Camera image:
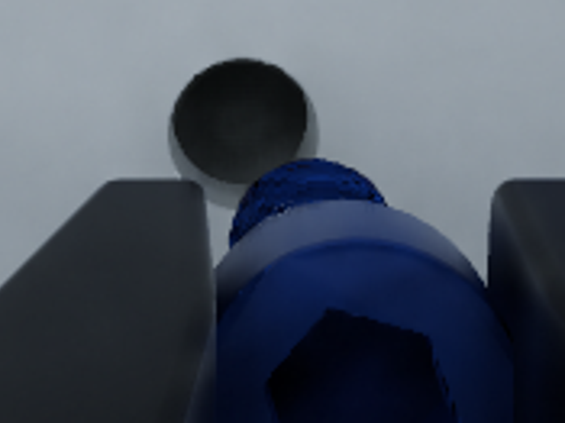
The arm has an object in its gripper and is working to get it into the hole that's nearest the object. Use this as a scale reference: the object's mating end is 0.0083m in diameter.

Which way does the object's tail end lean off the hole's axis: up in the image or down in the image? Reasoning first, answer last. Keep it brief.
Leading end at x=311, y=239
20 mm back along its center line: x=344, y=346
If it were straight, that would be at x=331, y=300
The difference has a component of 46.3 px down in the image
At about 24.52 px/mm, that's 46.3 / 24.52 = 1.9 mm
Its tail end leans asin(1.9 / 20) = 5° that way, so its leading end points up in the image
Answer: Down

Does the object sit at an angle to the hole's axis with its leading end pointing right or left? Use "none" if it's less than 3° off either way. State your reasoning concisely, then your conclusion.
Leading end at x=311, y=239
20 mm back along its center line: x=344, y=346
If it were straight, that would be at x=331, y=300
The difference has a component of 12.5 px right
At about 23.97 px/mm, that's 12.5 / 23.97 = 0.5 mm
Its tail end leans asin(0.5 / 20) = 1° that way, so its leading end points left
Answer: none

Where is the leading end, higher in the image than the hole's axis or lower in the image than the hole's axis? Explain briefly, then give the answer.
Leading end at x=311, y=239, hole at x=243, y=133
Gap along the axis ≈ 30.6 mm
Pushed straight in, it lands at x=291, y=175
Its miss has a component of 41.2 px down in the image
Scale that way ≈ 16.7 px/mm
Offset = 41.2 / 16.7 = 2.5 mm
Answer: Lower

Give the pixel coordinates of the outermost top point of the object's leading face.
x=311, y=155

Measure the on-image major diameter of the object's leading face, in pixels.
169 px

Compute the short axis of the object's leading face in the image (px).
165 px

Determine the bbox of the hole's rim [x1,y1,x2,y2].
[169, 59, 317, 209]

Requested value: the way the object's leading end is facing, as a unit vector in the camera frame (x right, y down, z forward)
[0.01, 0.02, 1.00]
